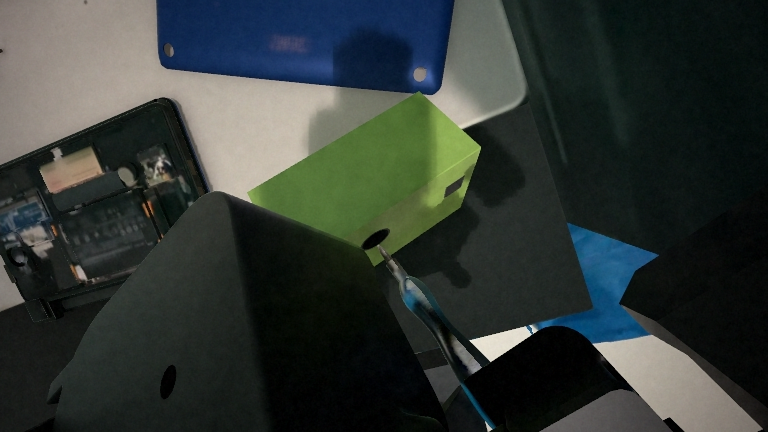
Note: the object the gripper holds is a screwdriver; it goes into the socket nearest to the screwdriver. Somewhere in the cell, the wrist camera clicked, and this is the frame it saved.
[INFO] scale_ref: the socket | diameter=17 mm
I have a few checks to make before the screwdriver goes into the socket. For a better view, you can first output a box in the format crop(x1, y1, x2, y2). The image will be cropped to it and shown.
crop(330, 200, 460, 330)
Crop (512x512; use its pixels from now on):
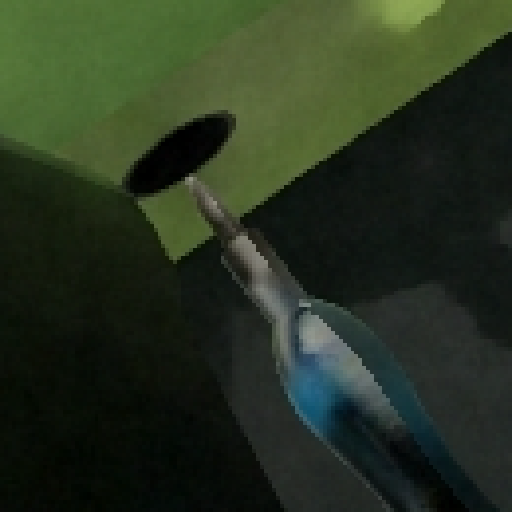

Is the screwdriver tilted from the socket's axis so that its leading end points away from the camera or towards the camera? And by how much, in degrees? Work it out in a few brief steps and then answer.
If it were straight, the screwdriver would be seen about 71° from end-on
It's seen about 76° from end-on
Its tail end leans 76 - 71 = 5° away from the camera, so its leading end points towards the camera
Final answer: 5° towards

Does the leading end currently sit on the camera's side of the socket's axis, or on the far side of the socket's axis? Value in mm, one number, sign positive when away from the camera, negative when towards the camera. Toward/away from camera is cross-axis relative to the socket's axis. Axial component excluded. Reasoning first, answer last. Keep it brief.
Leading end at [188, 177], socket at [179, 156]
Gap along the axis ≈ 2.7 mm
Pushed straight in, it lands at [178, 163]
Its miss has a component of 4.9 px away from the camera
Scale that way ≈ 2.46 px/mm
Offset = 4.9 / 2.46 = 2.0 mm
Final answer: 2.0

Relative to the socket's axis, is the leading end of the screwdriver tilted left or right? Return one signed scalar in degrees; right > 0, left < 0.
-2

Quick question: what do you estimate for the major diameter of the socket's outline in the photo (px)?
123

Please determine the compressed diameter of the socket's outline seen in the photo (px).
43

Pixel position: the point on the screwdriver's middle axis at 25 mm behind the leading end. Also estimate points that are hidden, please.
[299, 324]

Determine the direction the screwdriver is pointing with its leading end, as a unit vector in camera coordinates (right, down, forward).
[-0.59, -0.74, 0.31]

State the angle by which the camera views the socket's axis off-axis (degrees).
70

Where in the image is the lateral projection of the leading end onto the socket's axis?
[189, 171]

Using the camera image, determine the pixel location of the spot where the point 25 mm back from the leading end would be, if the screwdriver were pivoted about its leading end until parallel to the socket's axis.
[292, 327]
